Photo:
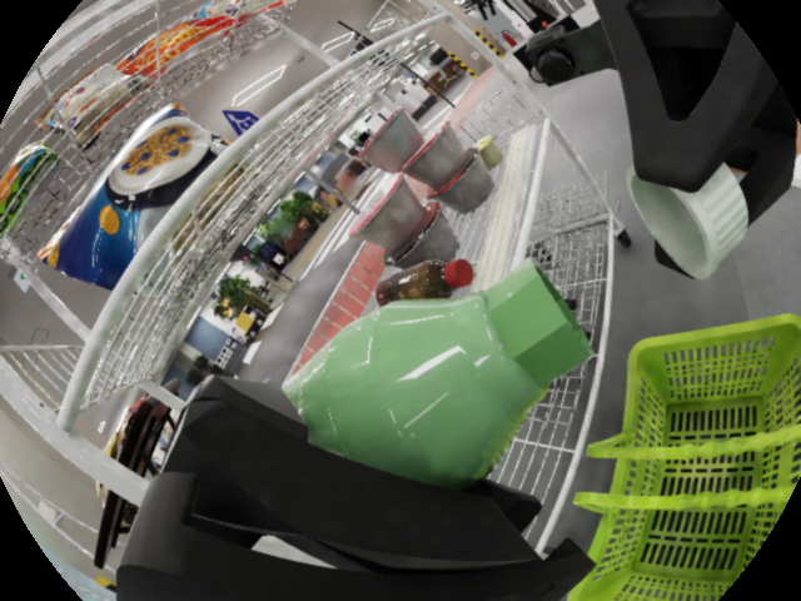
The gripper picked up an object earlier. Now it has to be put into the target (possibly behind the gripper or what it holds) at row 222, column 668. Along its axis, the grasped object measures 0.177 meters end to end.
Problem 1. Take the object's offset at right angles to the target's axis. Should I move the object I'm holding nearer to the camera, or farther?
I should move it farther.

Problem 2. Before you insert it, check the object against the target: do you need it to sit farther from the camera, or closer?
Farther

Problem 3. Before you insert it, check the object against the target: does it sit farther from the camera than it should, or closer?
Closer

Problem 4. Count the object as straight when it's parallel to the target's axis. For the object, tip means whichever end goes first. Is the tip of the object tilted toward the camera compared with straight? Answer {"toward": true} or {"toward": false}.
{"toward": true}

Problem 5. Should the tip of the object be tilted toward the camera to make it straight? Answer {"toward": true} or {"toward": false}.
{"toward": false}
